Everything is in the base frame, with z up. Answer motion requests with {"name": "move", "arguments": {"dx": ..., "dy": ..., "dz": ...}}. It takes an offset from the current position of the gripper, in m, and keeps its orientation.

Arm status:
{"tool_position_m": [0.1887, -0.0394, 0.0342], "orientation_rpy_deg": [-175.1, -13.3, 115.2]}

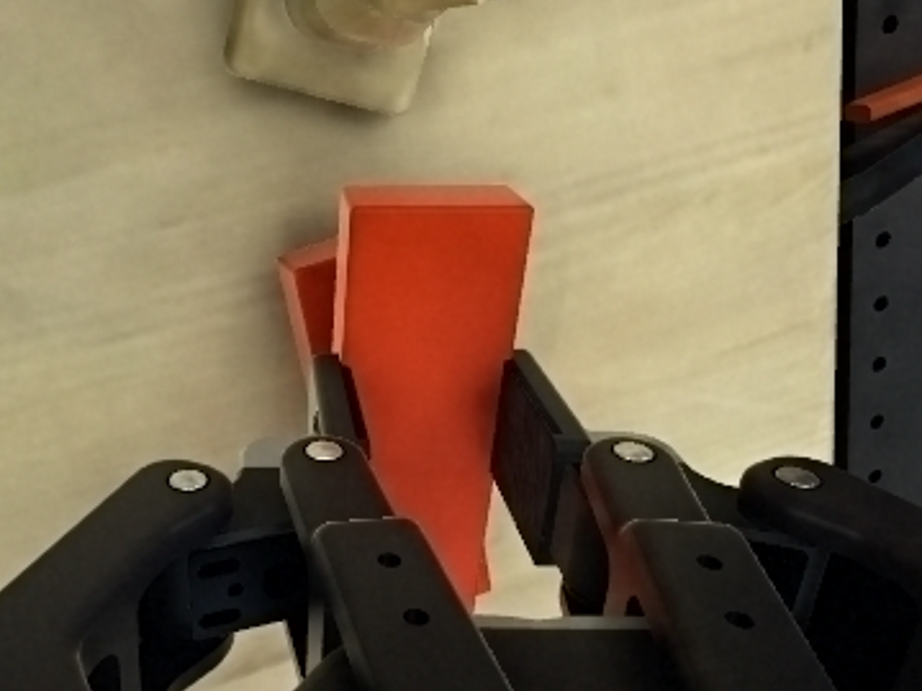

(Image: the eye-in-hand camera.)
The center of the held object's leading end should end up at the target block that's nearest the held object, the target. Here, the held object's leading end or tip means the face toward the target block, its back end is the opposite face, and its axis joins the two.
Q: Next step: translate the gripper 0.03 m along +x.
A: {"name": "move", "arguments": {"dx": 0.0300, "dy": 0.0000, "dz": 0.0000}}
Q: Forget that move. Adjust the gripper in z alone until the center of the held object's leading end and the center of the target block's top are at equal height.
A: {"name": "move", "arguments": {"dx": 0.0000, "dy": 0.0000, "dz": -0.0122}}
